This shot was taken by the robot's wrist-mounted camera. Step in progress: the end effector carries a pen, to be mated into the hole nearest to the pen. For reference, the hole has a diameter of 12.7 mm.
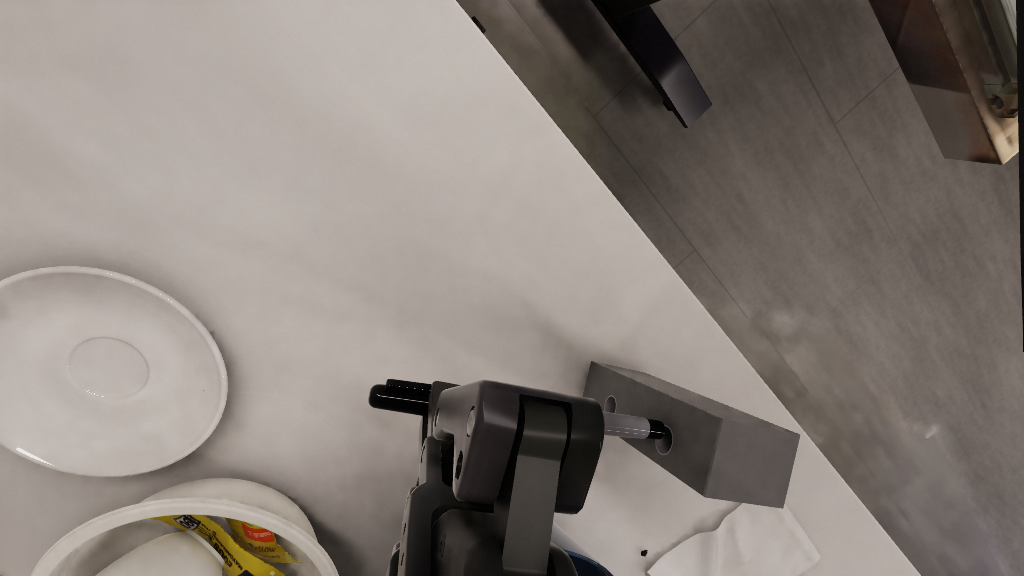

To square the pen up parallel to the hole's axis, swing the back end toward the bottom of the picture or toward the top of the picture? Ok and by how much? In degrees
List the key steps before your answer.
Leading end at (659, 430)
50 mm back along its center line: (568, 419)
If it were straight, that would be at (566, 413)
The difference has a component of 5.7 px toward the bottom of the picture
At about 2.27 px/mm, that's 5.7 / 2.27 = 2.5 mm
Its back end leans asin(2.5 / 50) = 3° that way, so its leading end points toward the top of the picture
Final answer: up, 3°
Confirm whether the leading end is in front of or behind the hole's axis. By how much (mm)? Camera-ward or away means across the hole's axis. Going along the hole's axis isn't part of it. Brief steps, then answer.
Leading end at (659, 430), hole at (663, 439)
Gap along the axis ≈ 1.4 mm
Pushed straight in, it lands at (662, 430)
Its miss has a component of 2.4 px away from the viewer
Scale that way ≈ 1.28 px/mm
Offset = 2.4 / 1.28 = 1.9 mm
Final answer: behind, 1.9 mm
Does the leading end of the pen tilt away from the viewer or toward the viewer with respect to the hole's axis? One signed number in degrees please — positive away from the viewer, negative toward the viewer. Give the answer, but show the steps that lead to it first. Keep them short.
Leading end at (659, 430)
50 mm back along its center line: (568, 419)
If it were straight, that would be at (566, 413)
The difference has a component of 2.6 px toward the viewer
At about 0.96 px/mm, that's 2.6 / 0.96 = 2.7 mm
Its back end leans asin(2.7 / 50) = 3° that way, so its leading end points away from the viewer
Final answer: 3
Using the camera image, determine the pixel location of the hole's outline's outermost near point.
(672, 441)
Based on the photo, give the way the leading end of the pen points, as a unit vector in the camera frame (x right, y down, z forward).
[0.92, 0.20, 0.34]
